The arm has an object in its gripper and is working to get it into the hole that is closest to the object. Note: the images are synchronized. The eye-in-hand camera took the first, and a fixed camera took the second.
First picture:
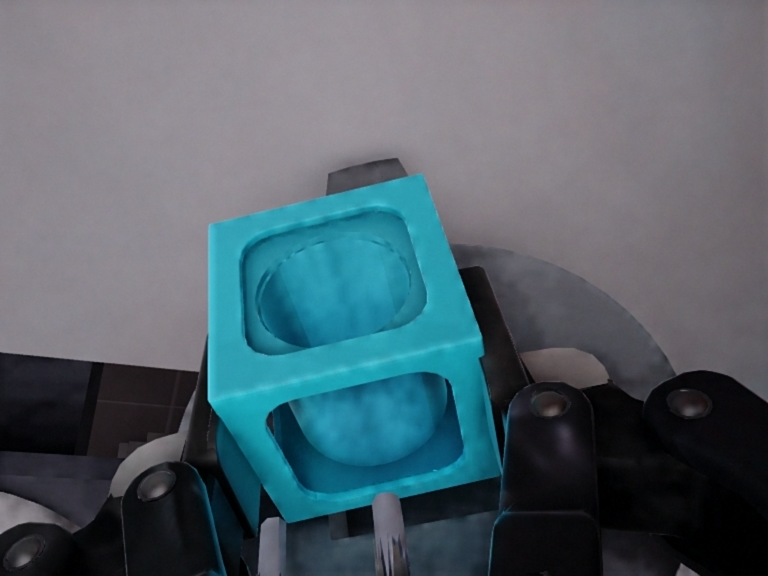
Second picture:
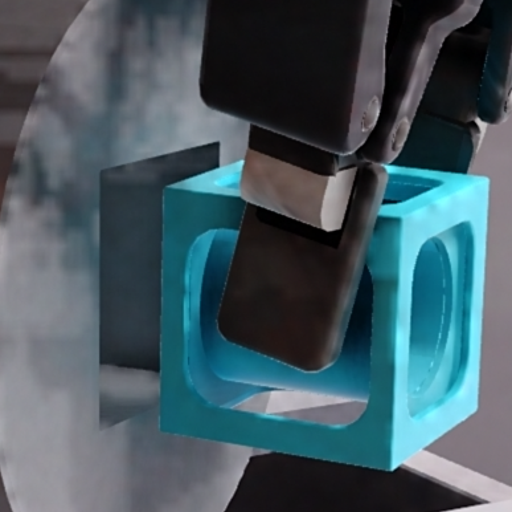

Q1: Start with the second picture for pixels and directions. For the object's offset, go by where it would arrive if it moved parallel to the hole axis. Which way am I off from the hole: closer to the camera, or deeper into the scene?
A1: Deeper into the scene.
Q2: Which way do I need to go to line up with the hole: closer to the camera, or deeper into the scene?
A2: Closer to the camera.
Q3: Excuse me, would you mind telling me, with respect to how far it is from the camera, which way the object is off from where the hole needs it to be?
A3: Too far from the camera
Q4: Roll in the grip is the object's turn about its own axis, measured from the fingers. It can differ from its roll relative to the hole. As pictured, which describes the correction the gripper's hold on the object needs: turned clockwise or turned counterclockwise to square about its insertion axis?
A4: It needs to be turned clockwise.
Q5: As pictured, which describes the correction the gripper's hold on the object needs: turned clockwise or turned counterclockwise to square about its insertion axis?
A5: It needs to be turned clockwise.
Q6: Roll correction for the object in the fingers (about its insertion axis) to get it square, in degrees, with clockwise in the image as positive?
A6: 2°
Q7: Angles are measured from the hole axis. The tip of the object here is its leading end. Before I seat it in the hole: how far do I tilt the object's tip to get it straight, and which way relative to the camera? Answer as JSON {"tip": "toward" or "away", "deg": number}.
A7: {"tip": "away", "deg": 2}
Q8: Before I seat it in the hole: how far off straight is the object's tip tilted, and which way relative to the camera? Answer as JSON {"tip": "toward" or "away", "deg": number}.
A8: {"tip": "toward", "deg": 2}
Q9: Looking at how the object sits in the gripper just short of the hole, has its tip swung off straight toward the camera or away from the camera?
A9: Its tip has swung 2° toward the camera.
